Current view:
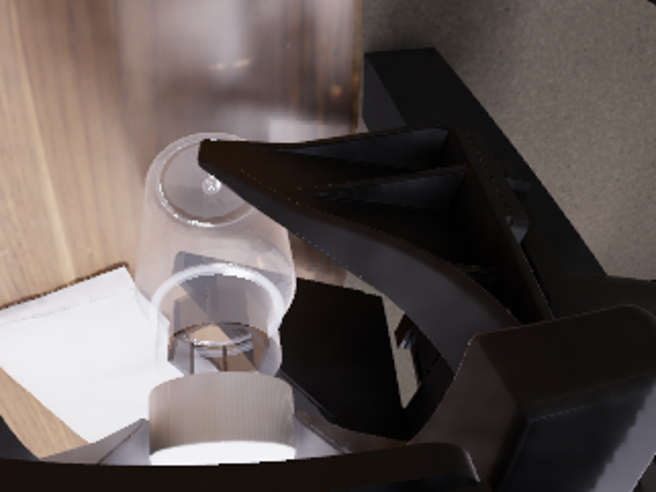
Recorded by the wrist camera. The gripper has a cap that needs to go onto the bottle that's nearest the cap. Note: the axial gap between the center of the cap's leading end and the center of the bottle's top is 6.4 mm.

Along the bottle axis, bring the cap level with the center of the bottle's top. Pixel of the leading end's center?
(219, 377)

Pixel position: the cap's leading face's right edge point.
(291, 392)

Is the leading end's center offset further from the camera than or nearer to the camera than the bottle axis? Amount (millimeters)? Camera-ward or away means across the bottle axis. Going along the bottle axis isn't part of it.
further, 10.1 mm

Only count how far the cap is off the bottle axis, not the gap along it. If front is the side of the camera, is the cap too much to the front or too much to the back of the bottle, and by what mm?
Too much to the back, 10.1 mm.

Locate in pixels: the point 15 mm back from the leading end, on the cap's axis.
(222, 450)

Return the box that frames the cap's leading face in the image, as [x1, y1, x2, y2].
[148, 371, 291, 417]

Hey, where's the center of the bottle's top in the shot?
(217, 354)

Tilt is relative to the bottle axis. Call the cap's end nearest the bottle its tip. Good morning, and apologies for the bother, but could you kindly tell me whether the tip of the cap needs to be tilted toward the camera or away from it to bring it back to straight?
Away

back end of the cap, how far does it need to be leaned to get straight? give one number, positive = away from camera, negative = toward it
-15.7°

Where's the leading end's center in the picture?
(220, 396)
